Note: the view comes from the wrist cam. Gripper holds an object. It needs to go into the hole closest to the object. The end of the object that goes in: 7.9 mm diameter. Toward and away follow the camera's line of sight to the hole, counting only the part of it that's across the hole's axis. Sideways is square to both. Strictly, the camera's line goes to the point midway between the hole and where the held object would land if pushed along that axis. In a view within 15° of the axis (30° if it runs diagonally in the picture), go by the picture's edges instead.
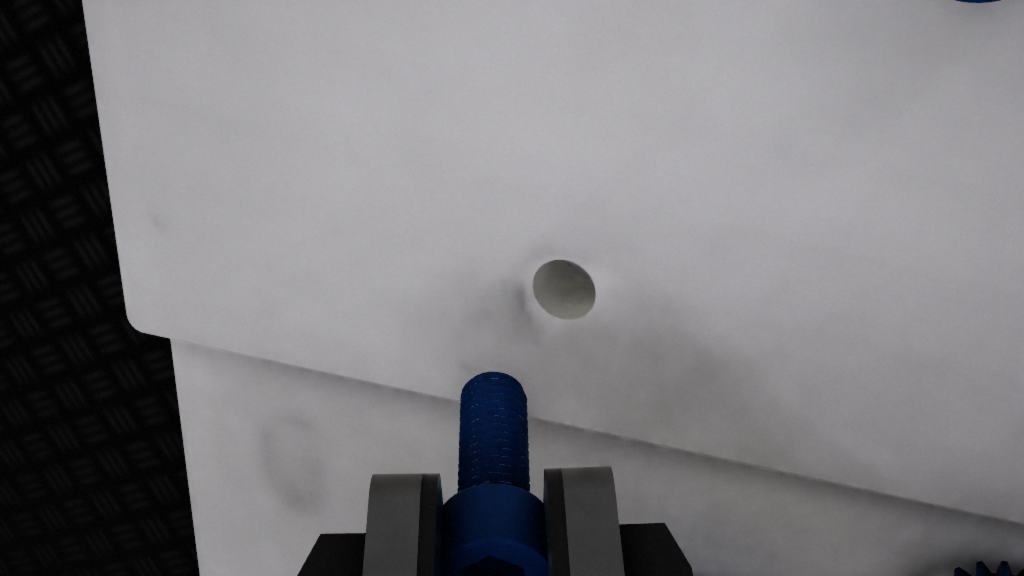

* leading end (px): [493, 396]
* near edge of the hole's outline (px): [580, 268]
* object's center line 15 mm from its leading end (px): [493, 488]
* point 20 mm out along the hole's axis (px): [513, 356]
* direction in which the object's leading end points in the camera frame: [-0.01, -0.60, 0.80]
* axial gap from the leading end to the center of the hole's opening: 0.027 m
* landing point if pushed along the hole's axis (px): [564, 301]
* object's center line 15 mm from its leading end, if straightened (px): [443, 463]
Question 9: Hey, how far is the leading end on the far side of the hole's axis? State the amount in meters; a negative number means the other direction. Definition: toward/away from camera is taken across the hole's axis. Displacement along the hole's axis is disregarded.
0.001
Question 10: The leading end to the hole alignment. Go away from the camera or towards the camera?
towards
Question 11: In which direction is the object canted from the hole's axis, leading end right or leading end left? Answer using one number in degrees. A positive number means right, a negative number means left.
-24
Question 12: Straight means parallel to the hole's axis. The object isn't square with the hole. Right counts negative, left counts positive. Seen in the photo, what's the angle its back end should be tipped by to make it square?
24°
